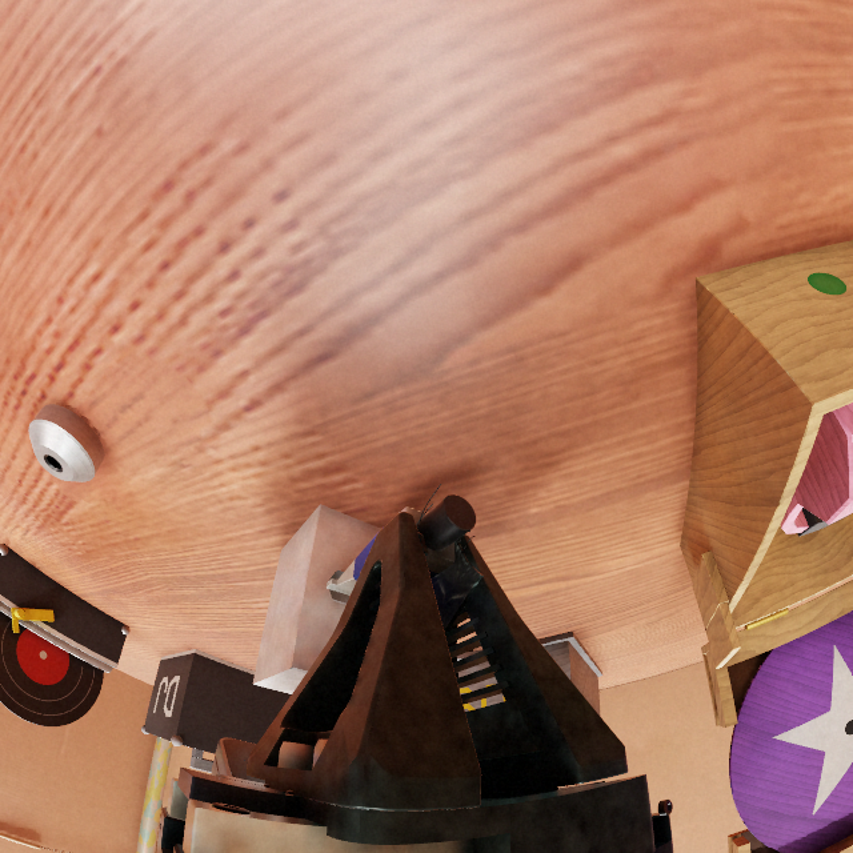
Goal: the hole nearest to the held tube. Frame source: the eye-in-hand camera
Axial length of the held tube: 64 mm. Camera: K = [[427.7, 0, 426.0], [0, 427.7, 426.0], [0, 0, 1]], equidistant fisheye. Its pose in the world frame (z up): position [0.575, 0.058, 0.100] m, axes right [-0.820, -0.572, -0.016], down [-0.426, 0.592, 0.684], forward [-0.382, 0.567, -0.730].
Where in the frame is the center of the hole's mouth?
(356, 591)

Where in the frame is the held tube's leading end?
(353, 594)

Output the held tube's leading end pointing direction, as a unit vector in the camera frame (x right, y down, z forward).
[-0.56, 0.61, 0.56]

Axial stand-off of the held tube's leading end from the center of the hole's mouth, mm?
1.9 mm

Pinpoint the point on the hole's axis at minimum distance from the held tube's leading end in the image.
(358, 590)

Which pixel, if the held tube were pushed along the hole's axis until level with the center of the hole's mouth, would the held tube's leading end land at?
(351, 595)

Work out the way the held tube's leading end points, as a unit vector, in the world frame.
[-0.02, 1.00, 0.01]

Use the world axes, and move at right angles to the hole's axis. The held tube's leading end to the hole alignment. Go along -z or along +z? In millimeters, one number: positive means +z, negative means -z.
-2.2

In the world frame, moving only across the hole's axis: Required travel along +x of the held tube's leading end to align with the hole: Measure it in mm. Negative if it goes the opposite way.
-1.8

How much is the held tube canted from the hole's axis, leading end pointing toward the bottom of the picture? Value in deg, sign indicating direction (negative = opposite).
1

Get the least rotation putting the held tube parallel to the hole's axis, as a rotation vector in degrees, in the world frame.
[-1, 0, -1]

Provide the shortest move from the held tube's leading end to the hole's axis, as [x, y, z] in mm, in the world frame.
[-1.8, 0.0, -2.2]

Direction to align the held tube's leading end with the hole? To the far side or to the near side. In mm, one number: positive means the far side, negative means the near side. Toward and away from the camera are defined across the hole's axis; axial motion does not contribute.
2.8
